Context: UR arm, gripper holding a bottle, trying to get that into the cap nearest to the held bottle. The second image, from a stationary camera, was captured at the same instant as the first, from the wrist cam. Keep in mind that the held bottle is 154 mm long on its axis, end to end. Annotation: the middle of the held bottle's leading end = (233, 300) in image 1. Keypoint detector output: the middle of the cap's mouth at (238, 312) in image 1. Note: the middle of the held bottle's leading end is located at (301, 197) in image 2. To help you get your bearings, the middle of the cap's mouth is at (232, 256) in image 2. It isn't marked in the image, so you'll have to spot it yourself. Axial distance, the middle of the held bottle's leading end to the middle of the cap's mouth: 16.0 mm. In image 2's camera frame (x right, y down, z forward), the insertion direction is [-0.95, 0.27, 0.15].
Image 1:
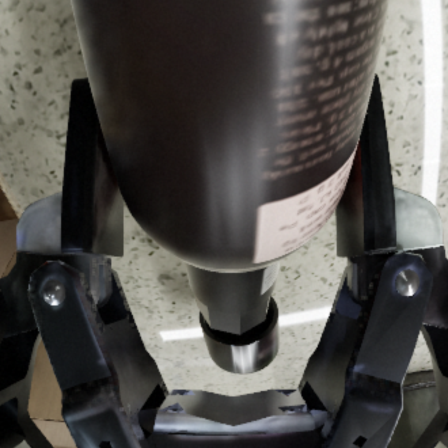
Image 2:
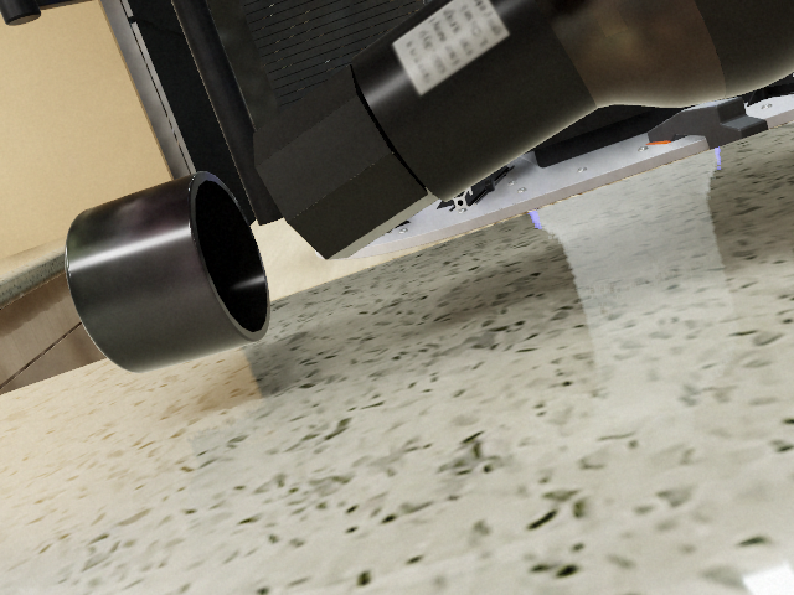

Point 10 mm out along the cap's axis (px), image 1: (236, 297)
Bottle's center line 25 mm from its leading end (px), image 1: (233, 269)
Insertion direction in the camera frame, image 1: [0.10, 0.86, 0.50]
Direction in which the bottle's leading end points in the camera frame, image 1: [0.02, 0.69, 0.73]
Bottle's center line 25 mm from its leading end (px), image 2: (414, 120)
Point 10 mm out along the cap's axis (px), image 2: (282, 241)
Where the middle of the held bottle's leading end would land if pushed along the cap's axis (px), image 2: (221, 222)
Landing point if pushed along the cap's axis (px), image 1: (237, 325)
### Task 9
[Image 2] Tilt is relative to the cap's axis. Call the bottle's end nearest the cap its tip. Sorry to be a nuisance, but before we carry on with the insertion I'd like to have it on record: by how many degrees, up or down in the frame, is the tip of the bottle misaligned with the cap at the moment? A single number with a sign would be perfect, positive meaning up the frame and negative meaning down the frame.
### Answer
-15.6°
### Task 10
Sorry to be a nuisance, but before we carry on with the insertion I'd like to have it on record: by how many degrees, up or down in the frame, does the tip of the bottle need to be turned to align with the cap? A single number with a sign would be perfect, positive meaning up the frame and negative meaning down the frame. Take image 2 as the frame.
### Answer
+15.6°
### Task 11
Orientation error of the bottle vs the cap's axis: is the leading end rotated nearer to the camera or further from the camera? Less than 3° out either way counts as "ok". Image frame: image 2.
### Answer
Further
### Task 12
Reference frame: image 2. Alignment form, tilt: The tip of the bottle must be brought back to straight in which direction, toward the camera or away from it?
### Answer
The tip must be brought back 6.3° toward the camera.
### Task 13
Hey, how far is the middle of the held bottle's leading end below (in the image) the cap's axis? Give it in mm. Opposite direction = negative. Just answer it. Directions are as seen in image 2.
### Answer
-6.6
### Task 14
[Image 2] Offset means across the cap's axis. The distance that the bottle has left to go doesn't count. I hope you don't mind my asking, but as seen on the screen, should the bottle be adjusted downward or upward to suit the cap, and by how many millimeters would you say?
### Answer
Downward, 6.6 mm
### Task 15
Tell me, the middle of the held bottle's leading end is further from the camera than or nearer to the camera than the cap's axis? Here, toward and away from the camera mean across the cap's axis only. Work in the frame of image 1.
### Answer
Nearer
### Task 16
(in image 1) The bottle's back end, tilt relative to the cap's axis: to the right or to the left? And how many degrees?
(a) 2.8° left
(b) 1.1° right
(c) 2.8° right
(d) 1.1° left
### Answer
c
